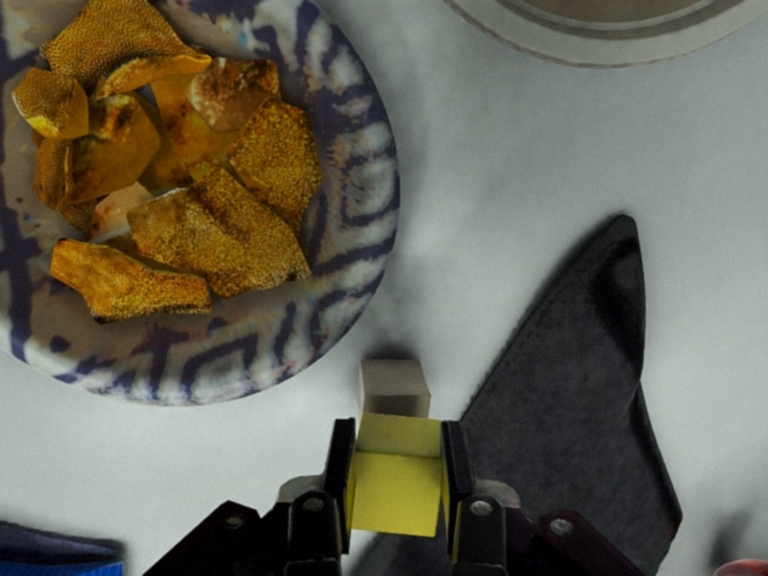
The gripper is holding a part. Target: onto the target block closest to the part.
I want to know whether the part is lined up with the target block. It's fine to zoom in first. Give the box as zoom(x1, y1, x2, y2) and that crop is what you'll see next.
zoom(280, 350, 500, 570)
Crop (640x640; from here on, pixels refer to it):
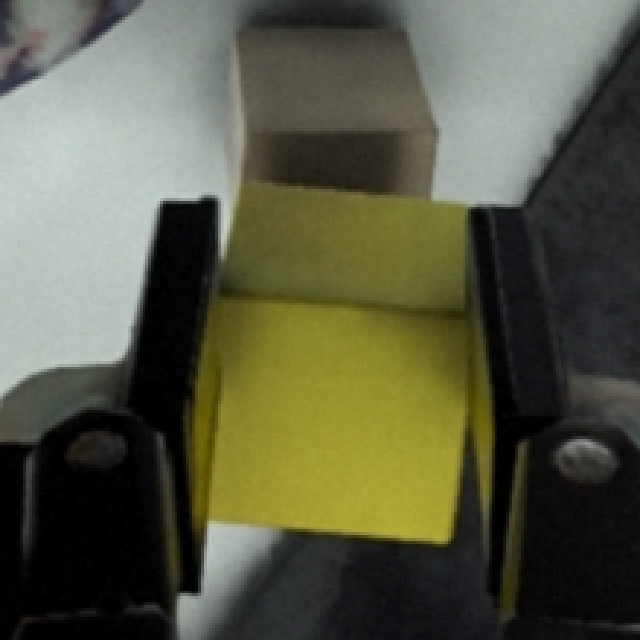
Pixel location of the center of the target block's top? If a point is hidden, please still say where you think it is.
x=337, y=199
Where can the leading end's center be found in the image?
x=343, y=294
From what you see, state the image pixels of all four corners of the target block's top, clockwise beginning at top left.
x=244, y=130, x=442, y=130, x=425, y=263, x=234, y=266
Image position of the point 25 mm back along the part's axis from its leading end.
x=343, y=404
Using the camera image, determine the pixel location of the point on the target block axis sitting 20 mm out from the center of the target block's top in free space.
x=360, y=290
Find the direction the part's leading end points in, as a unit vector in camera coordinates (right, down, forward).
[0.02, -0.23, 0.97]
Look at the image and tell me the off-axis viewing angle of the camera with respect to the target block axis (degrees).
36°
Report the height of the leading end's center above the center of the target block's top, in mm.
18.3 mm
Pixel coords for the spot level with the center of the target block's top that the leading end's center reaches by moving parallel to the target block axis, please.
x=323, y=210
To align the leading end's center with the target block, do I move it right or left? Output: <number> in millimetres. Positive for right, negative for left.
2.2
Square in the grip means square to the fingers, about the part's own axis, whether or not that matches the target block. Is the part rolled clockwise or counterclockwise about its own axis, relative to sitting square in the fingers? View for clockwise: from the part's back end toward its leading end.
Clockwise
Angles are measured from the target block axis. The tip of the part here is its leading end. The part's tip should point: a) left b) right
a
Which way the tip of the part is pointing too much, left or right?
It points too much to the right.
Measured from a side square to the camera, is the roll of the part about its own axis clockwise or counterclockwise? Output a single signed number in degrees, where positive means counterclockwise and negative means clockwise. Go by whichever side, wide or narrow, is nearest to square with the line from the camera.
-5
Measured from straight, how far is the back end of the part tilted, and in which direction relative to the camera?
11°, toward the camera
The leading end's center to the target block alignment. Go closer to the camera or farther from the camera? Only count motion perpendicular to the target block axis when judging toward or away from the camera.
Closer
